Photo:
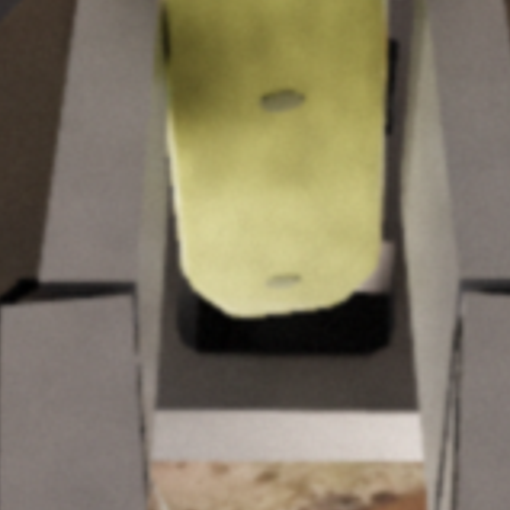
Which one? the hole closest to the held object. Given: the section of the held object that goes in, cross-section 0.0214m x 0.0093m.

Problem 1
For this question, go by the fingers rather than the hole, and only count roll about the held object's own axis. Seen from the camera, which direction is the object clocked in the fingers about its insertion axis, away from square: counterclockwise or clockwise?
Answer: counterclockwise
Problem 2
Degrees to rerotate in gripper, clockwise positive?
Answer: +6°
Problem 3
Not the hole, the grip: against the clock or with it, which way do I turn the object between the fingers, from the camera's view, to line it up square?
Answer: with
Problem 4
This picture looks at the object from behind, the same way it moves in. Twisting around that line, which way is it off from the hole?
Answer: Counterclockwise.
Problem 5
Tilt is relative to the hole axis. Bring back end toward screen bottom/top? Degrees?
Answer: Toward screen bottom, 7°
